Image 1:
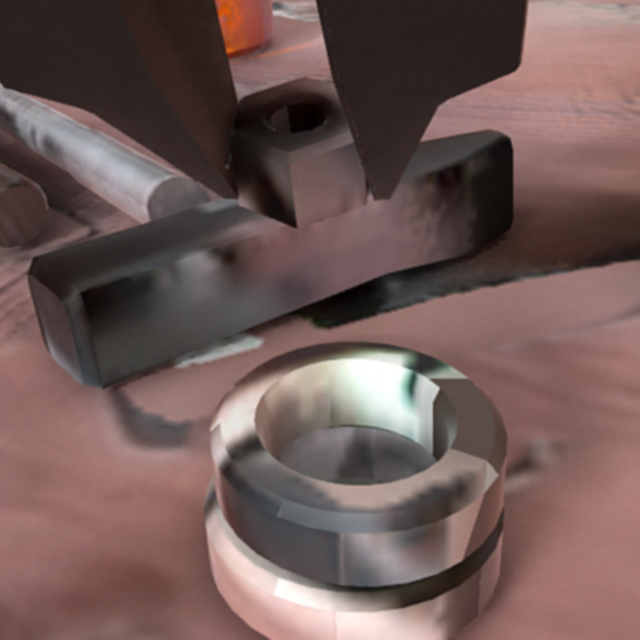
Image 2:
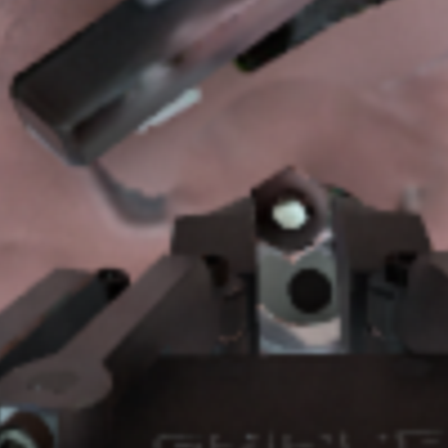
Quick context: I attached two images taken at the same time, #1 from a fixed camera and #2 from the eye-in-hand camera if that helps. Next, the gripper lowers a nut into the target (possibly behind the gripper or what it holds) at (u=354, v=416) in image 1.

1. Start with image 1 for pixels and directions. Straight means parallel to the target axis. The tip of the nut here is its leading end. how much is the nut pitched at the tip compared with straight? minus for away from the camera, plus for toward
-15°
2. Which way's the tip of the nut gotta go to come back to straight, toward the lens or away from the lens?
Toward
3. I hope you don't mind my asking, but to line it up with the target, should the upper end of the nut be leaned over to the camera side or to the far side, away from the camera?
Far side
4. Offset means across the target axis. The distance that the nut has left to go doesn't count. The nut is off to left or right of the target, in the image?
Left
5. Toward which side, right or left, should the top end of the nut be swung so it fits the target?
right
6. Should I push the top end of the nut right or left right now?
Right
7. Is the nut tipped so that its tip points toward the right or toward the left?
Its tip points toward the right.
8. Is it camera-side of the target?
Yes.
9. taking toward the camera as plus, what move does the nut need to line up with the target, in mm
-3.1 mm
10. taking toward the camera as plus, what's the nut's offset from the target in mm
+3.1 mm
